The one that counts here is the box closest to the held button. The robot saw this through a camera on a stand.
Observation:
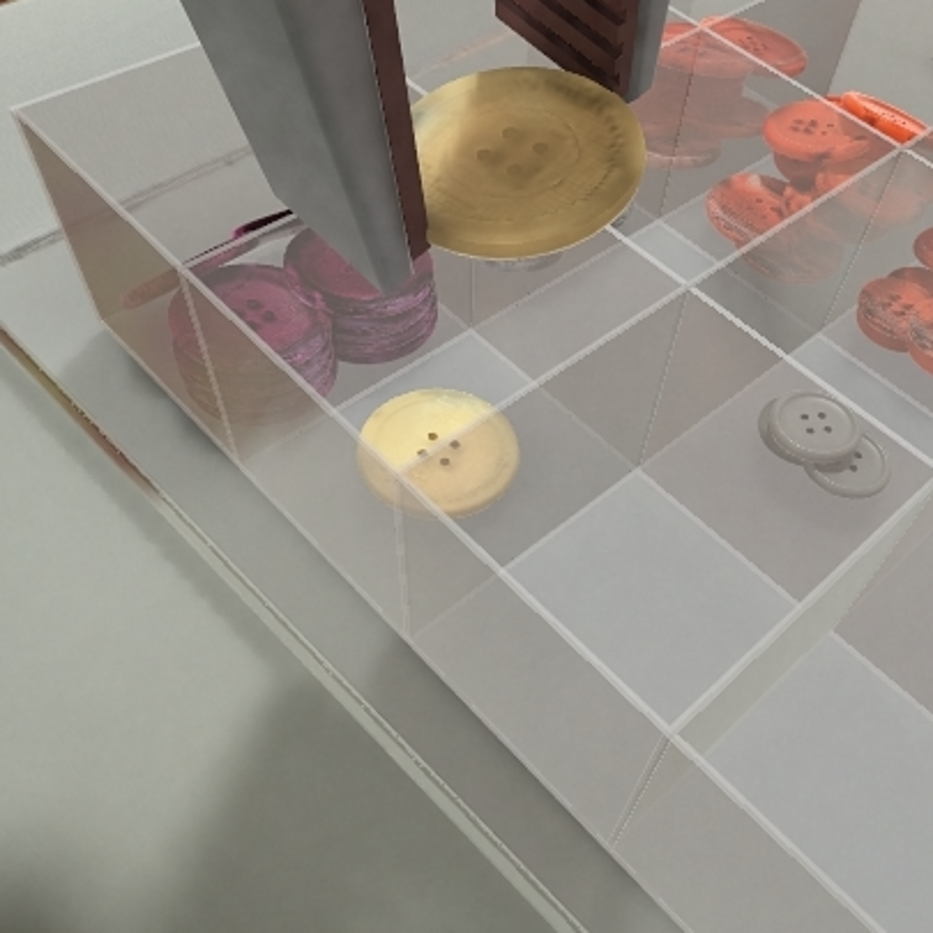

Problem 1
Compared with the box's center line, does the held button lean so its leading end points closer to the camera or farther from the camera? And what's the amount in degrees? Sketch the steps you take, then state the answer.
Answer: Leading end at [514, 170]
10 mm back along its center line: [504, 89]
If it were straight, that would be at [520, 85]
The difference has a component of 3.8 px closer to the camera
At about 5.4 px/mm, that's 3.8 / 5.4 = 0.7 mm
Its tail end leans asin(0.7 / 10) = 4° that way, so its leading end points farther from the camera
Final answer: farther, 4°

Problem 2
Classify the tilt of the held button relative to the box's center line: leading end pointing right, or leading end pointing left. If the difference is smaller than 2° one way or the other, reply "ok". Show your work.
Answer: Leading end at [514, 170]
10 mm back along its center line: [504, 89]
If it were straight, that would be at [520, 85]
The difference has a component of 15.4 px left
At about 9.55 px/mm, that's 15.4 / 9.55 = 1.6 mm
Its tail end leans asin(1.6 / 10) = 9° that way, so its leading end points right
Final answer: right

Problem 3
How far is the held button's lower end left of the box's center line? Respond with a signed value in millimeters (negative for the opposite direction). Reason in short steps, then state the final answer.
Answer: Leading end at [514, 170], box at [442, 277]
Gap along the axis ≈ 27.6 mm
Pushed straight in, it lands at [502, 348]
Its miss has a component of 61.8 px right
Scale that way ≈ 7.02 px/mm
Offset = 61.8 / 7.02 = 8.8 mm
Final answer: -8.8

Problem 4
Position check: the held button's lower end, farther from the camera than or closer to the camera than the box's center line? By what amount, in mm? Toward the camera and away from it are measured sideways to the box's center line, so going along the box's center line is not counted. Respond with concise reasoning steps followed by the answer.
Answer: Leading end at [514, 170], box at [442, 277]
Gap along the axis ≈ 27.6 mm
Pushed straight in, it lands at [502, 348]
Its miss has a component of 67.8 px closer to the camera
Scale that way ≈ 4.87 px/mm
Offset = 67.8 / 4.87 = 13.9 mm
Final answer: closer, 13.9 mm

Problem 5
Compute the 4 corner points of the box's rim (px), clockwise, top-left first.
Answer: [185, 268], [476, 133], [683, 285], [397, 469]

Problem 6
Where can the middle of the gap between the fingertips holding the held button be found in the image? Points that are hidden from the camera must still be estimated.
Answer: [465, 120]

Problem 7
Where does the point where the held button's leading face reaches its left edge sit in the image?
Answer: [386, 179]

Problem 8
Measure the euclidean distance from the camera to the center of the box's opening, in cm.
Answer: 14.3 cm

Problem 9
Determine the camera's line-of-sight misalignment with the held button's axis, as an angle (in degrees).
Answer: 52°

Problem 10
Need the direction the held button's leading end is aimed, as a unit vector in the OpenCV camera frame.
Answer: [0.06, 0.47, 0.88]
